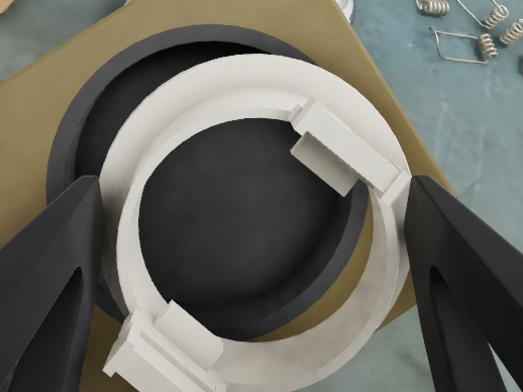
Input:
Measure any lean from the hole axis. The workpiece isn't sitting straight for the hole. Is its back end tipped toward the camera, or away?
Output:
Toward

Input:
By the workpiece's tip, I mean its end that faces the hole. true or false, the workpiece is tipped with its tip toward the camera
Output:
false

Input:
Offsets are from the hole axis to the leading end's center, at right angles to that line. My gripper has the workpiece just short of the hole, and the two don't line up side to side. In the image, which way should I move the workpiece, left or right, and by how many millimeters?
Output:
Left, 8.4 mm

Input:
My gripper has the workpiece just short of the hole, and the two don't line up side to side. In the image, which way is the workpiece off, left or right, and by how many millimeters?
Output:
Right, 8.4 mm

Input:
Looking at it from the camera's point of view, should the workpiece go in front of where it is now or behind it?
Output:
front

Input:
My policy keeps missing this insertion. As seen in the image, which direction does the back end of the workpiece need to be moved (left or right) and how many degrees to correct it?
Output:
Right, 3 degrees
